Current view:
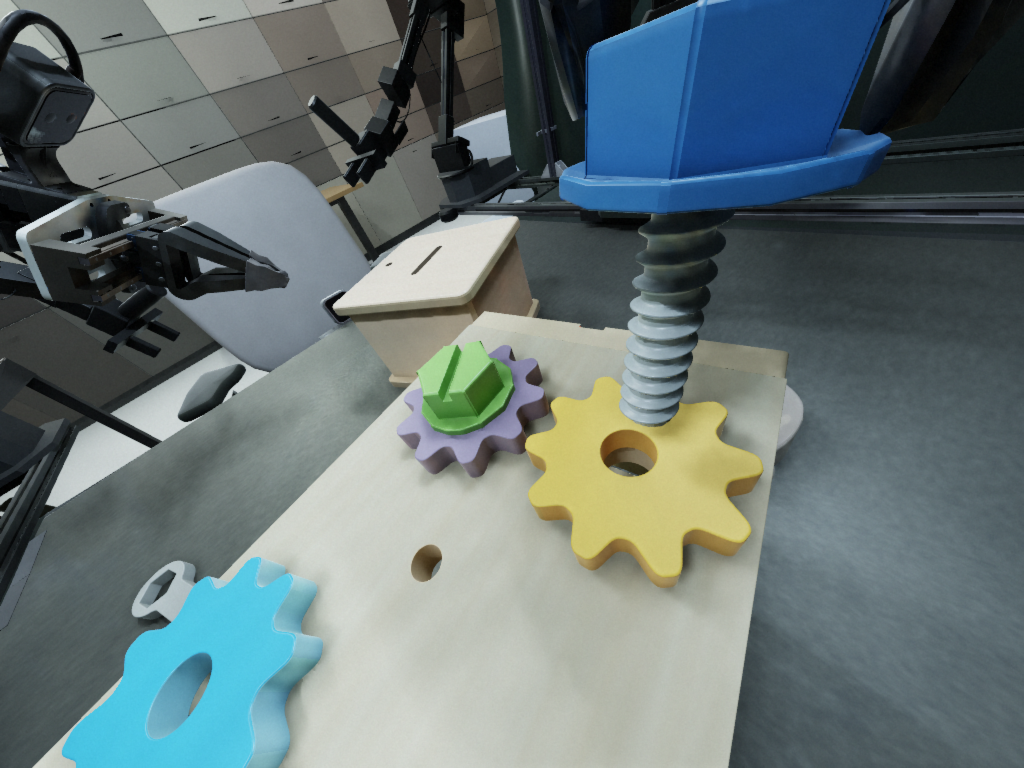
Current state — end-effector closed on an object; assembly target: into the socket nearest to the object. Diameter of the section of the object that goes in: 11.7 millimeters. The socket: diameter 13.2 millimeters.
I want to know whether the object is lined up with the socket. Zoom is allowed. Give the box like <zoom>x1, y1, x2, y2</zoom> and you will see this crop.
<zoom>400, 150, 760, 510</zoom>
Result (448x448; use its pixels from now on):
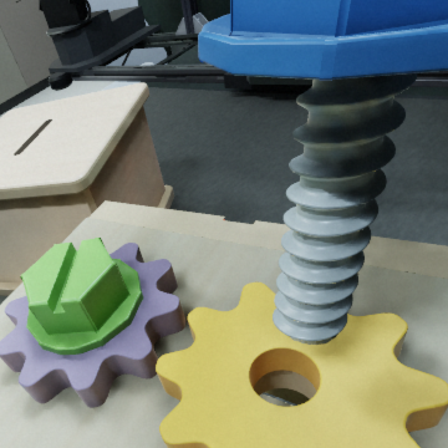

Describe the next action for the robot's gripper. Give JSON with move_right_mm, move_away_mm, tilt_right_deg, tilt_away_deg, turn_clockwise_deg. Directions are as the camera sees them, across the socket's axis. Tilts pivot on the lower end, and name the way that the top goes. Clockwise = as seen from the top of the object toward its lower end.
{"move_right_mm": -3.8, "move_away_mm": -2.7, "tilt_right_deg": -6, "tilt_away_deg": -7, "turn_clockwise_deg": 0}

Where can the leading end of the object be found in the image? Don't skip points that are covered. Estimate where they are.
[304, 324]

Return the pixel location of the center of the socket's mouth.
[283, 375]

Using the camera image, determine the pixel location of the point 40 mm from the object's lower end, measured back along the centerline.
[351, 74]

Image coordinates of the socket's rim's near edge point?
[283, 406]

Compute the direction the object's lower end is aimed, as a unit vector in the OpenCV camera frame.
[0.14, 0.76, 0.64]

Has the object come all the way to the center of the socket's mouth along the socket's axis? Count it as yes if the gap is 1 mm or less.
no

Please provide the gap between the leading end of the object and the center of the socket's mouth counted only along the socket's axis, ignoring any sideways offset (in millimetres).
13 mm

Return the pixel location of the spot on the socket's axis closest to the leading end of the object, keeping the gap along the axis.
[282, 336]

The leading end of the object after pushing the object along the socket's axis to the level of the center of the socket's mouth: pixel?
[303, 364]
